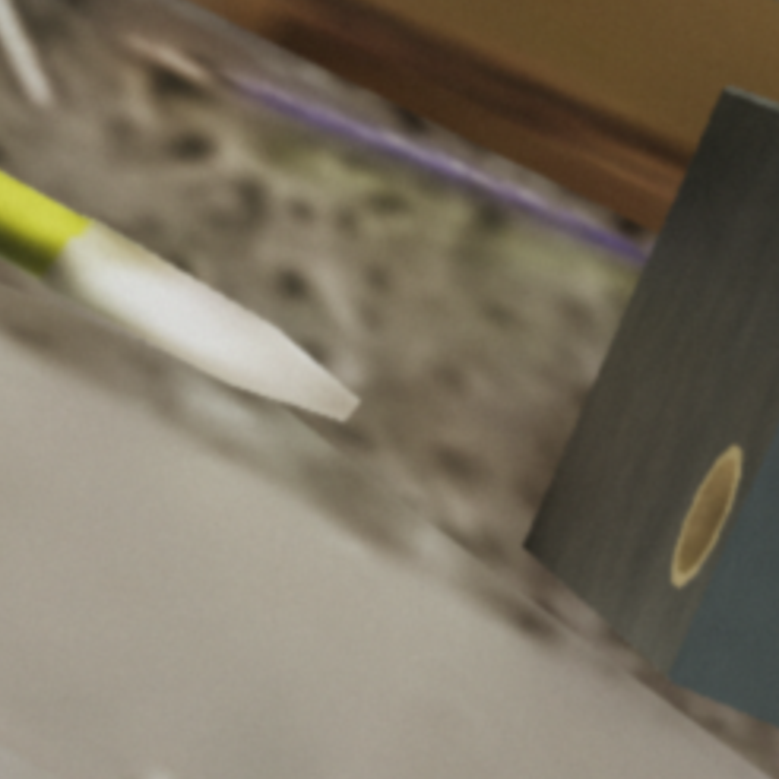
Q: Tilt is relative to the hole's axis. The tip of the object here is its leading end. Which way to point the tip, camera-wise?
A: Away from the camera.
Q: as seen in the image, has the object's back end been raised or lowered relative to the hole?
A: it's been raised.
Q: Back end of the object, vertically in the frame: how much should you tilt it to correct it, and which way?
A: 5.9°, down
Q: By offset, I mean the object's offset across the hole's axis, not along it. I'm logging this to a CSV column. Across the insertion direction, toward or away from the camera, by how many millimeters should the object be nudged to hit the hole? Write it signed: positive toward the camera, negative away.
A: 4
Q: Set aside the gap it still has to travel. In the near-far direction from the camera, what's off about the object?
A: It's too far from the camera.
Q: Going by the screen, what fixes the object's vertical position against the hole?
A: Bring it higher
